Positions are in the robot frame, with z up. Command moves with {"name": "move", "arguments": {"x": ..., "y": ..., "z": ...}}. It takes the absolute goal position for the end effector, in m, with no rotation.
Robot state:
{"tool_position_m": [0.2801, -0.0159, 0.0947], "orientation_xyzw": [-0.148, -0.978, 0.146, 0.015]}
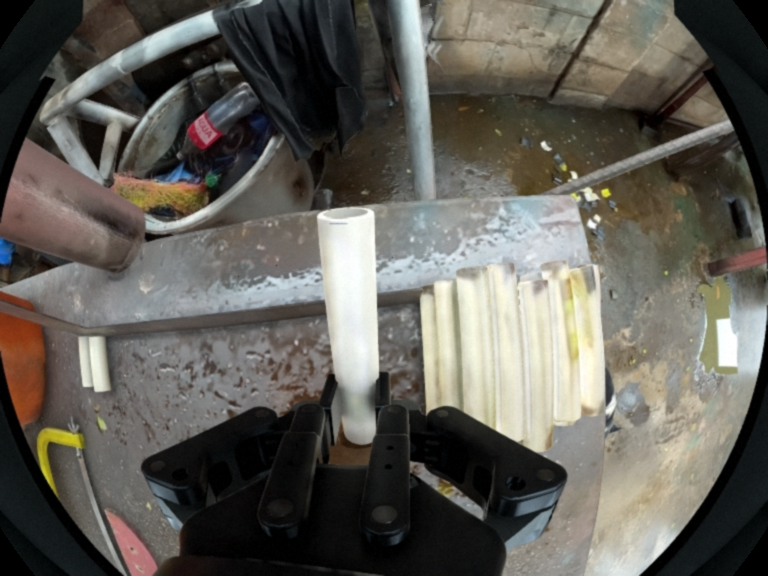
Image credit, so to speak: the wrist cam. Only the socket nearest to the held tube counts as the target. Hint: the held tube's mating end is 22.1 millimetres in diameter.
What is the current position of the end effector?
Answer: [0.2801, -0.0159, 0.0947]
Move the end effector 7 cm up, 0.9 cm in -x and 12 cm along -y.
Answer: {"name": "move", "arguments": {"x": 0.2711, "y": -0.1359, "z": 0.1647}}
